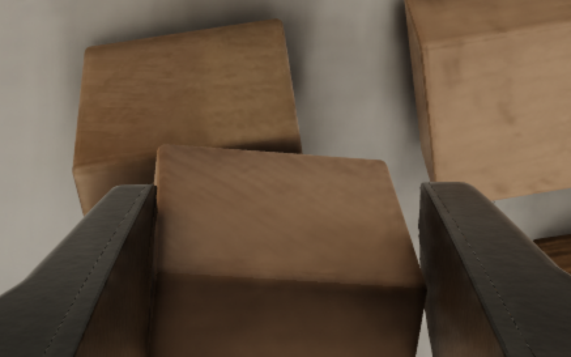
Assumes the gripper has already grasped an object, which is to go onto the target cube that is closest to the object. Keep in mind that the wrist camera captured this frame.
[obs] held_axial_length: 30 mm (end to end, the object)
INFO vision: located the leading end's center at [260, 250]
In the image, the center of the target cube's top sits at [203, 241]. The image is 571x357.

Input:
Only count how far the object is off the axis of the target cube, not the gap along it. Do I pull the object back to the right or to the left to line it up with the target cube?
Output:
left
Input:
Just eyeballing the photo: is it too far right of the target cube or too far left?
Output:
It's too far right.
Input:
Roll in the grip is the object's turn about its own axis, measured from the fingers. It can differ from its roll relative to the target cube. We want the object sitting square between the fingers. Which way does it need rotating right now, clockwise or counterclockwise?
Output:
It needs rotating counterclockwise, by 8°.
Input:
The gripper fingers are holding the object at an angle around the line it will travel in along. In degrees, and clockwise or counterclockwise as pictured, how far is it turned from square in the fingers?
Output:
8 degrees, clockwise
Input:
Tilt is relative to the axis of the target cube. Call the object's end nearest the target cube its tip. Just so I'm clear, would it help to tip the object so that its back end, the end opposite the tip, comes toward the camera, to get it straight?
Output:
No
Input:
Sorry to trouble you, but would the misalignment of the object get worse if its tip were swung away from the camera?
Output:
Yes
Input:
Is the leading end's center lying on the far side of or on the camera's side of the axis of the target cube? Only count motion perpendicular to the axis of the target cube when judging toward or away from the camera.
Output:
camera's side
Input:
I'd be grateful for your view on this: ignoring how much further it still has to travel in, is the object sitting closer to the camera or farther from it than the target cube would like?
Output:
closer
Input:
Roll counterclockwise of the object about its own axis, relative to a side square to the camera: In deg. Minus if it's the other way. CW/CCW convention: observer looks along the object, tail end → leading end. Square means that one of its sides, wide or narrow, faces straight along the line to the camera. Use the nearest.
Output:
-12
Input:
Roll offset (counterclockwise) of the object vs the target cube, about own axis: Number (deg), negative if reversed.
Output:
-15
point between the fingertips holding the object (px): [282, 208]
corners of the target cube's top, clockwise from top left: [68, 169], [301, 134], [326, 307], [112, 340]
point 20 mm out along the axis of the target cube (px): [207, 351]
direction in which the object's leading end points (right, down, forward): [-0.09, -0.31, 0.95]
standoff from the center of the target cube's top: 0.38 cm
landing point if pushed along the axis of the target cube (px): [258, 232]
